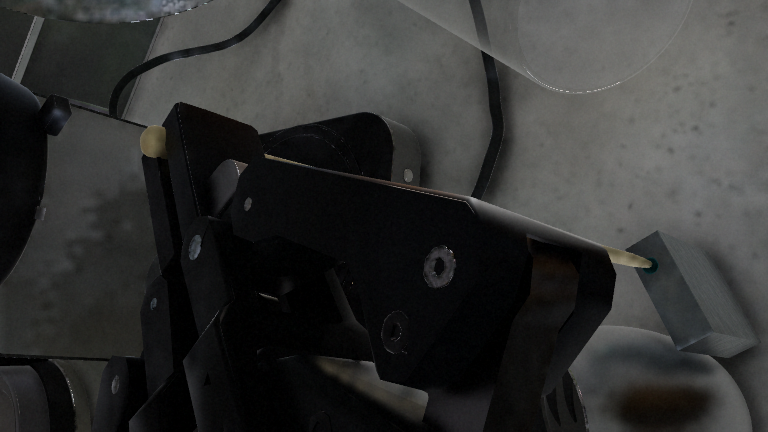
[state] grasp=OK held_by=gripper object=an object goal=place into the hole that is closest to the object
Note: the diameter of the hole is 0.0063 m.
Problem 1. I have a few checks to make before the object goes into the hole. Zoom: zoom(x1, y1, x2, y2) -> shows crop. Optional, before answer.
zoom(580, 220, 680, 320)
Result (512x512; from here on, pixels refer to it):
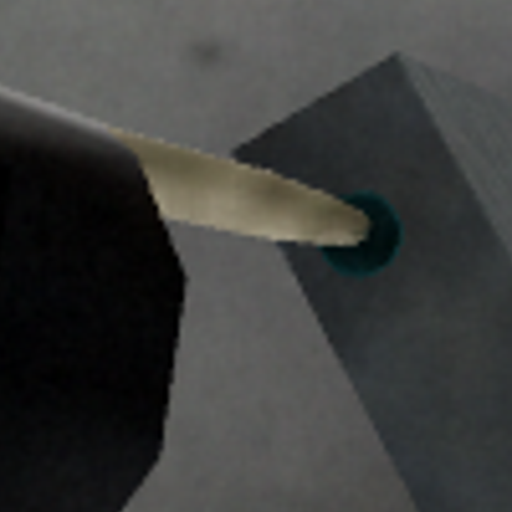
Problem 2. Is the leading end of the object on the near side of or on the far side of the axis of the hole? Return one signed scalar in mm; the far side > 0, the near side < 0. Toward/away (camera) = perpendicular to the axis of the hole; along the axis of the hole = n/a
-0.1
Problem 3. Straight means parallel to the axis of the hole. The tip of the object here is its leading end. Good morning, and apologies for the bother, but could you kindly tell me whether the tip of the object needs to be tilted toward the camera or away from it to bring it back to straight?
Away
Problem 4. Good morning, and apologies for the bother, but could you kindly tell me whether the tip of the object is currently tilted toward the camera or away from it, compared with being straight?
Toward
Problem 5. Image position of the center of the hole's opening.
[359, 234]
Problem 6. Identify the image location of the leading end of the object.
[359, 228]
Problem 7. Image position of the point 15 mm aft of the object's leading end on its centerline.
[264, 204]
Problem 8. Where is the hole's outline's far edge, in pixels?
[323, 222]
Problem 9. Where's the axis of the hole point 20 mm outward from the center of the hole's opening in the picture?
[255, 199]
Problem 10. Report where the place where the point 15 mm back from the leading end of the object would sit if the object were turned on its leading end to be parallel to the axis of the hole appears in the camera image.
[281, 201]
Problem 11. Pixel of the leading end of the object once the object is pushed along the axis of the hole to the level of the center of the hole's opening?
[362, 229]
